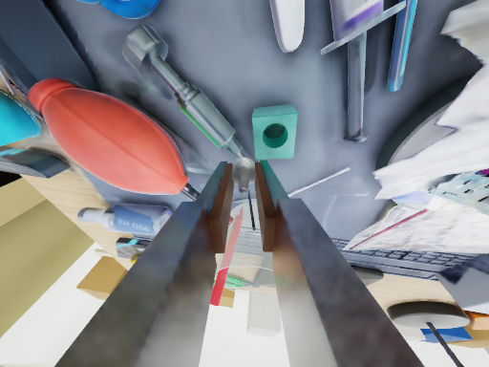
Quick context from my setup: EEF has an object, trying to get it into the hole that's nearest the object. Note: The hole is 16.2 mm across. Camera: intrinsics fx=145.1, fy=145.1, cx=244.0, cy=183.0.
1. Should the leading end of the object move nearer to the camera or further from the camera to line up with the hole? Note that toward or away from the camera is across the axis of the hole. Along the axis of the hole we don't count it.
nearer
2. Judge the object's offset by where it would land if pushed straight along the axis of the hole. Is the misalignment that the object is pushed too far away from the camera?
Yes
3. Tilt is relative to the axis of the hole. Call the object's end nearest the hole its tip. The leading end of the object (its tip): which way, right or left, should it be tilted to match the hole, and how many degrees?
Right, 5.7°
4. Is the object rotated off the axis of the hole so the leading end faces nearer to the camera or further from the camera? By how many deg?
nearer, 1.6°
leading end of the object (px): (244, 167)
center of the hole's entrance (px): (274, 136)
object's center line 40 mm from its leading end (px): (241, 228)
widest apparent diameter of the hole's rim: 27 px
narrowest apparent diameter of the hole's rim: 24 px
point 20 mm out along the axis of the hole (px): (276, 150)
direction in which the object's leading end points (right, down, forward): [0.02, -0.64, 0.77]
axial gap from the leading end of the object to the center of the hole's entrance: 22.5 mm
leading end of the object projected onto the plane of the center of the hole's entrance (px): (247, 150)
